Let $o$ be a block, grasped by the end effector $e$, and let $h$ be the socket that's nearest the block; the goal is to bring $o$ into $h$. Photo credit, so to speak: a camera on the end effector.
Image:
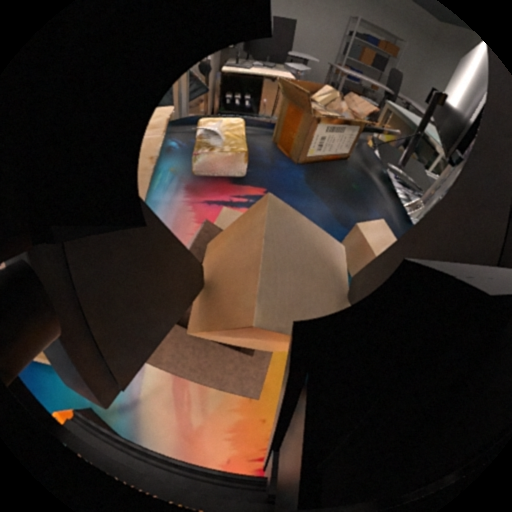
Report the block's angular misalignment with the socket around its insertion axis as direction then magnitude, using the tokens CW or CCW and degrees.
CCW 10

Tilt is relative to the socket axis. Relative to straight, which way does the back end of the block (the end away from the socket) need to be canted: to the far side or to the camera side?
Camera side

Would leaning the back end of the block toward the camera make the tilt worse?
No
